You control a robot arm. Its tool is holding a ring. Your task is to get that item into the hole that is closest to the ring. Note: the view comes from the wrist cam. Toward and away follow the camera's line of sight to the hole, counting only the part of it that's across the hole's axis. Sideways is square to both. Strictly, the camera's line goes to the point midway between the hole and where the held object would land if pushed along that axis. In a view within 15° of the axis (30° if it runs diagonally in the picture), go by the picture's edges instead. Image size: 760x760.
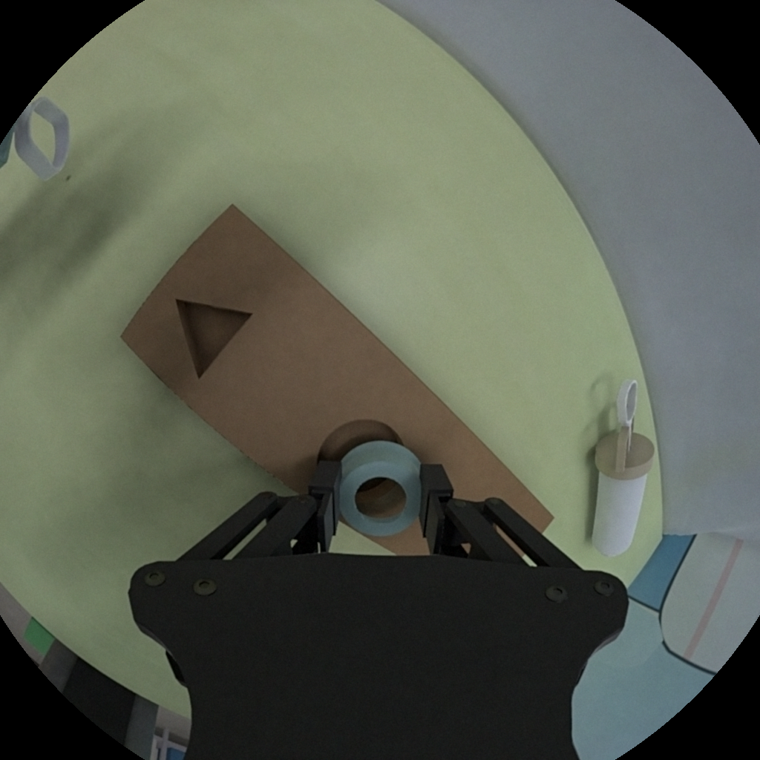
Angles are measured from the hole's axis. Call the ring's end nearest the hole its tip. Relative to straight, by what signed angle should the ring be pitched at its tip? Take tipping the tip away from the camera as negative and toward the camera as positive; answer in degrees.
+11°
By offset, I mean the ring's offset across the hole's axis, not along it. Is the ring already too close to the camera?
No
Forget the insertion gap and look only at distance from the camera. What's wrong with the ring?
Too far from the camera.
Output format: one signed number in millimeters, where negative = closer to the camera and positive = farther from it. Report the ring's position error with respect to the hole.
8.9
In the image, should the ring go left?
Yes
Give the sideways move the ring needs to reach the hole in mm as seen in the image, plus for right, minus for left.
-1.5 mm
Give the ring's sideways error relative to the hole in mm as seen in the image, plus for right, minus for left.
+1.5 mm
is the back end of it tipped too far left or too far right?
left
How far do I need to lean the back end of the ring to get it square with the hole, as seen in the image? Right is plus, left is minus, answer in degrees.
11°
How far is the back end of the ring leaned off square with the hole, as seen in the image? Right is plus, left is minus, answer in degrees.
-11°
